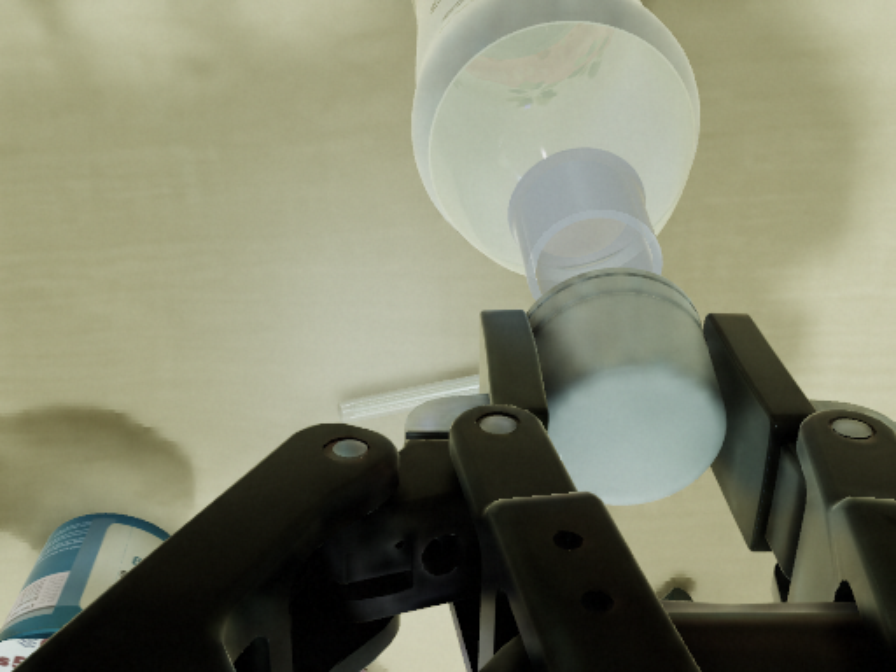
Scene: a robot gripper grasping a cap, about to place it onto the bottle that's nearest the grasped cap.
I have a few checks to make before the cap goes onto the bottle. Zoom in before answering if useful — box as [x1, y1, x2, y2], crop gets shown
[450, 100, 820, 470]
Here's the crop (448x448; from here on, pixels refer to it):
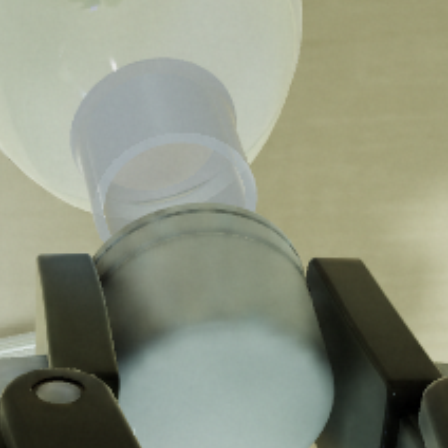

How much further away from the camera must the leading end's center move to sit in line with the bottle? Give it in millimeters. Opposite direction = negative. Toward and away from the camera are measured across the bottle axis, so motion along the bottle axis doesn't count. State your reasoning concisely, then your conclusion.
Leading end at [189, 294], bottle at [175, 205]
Gap along the axis ≈ 18.6 mm
Pushed straight on, it lands at [170, 224]
Its miss has a component of 16.1 px further from the camera
Scale that way ≈ 5.54 px/mm
Offset = 16.1 / 5.54 = 2.9 mm
Answer: -2.9

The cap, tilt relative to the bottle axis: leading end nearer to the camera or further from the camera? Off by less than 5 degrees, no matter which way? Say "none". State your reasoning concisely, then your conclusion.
If it were straight, the cap would be seen about 37° from end-on
It's seen about 37° from end-on
Its back end leans 37 - 37 = 0°
Answer: none

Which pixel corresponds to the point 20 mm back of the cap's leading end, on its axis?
[210, 387]

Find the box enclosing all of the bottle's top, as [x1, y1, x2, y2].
[94, 132, 257, 273]

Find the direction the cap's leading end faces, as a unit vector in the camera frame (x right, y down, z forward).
[-0.01, -0.59, 0.81]

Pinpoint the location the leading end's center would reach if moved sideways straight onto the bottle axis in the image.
[195, 275]
